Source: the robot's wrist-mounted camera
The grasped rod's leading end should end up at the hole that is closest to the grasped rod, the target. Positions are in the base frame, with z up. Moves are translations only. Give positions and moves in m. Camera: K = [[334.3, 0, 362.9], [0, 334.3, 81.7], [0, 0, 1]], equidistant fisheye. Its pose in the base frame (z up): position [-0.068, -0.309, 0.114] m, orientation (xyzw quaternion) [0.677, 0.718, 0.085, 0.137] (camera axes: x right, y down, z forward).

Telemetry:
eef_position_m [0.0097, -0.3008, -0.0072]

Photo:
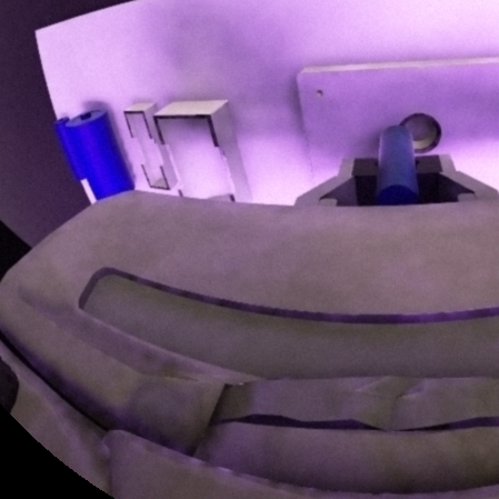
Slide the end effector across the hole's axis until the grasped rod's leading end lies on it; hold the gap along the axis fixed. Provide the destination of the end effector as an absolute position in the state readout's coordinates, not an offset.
[0.0064, -0.2902, -0.0072]
